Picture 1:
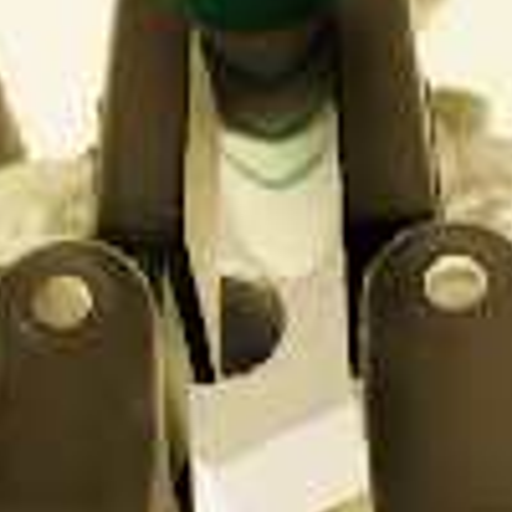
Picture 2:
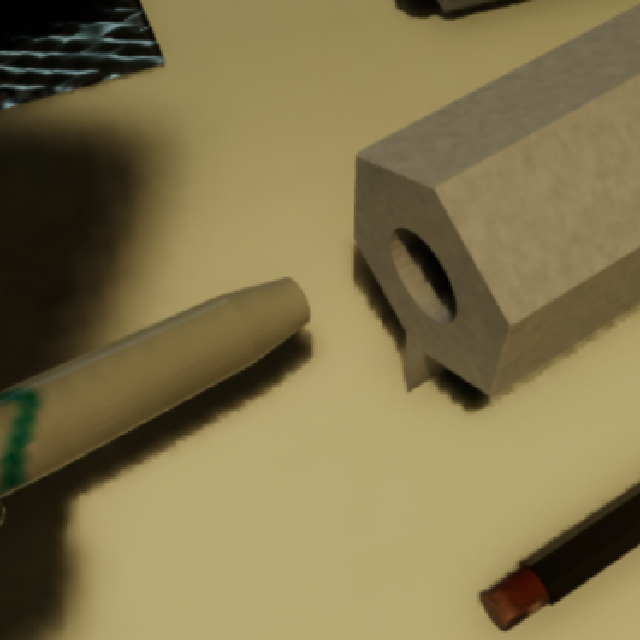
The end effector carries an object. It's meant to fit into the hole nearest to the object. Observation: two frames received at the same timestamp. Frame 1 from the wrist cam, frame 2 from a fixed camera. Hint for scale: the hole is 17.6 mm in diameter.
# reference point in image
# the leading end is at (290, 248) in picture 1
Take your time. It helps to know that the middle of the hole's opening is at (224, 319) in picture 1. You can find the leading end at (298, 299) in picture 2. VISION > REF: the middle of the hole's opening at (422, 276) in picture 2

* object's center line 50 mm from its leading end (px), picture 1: (274, 106)
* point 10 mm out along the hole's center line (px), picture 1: (217, 296)
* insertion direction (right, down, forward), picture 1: [0.09, 0.40, 0.91]
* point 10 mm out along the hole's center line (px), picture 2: (372, 305)
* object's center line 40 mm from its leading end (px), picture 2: (76, 407)
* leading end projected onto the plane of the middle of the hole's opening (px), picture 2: (384, 250)
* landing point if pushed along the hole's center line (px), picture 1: (296, 293)

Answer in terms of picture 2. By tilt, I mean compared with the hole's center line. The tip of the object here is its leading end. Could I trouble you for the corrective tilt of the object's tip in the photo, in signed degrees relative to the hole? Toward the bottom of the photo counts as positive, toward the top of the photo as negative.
-3°

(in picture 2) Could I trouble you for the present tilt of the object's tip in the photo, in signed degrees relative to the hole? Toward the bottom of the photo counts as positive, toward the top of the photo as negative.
+3°

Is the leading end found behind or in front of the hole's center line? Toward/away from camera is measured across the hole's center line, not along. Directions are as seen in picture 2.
behind

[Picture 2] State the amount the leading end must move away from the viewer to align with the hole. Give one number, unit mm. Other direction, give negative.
-8.8

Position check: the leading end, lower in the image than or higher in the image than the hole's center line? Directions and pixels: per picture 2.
higher

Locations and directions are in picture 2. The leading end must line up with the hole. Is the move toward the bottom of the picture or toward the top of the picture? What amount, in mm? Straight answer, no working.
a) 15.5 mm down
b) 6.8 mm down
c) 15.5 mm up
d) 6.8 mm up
b

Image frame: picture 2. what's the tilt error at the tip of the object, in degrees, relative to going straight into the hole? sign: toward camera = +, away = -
-4°

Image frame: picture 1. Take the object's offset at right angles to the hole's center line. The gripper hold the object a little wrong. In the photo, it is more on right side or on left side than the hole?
Right side

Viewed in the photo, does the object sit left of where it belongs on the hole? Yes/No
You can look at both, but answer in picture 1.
No
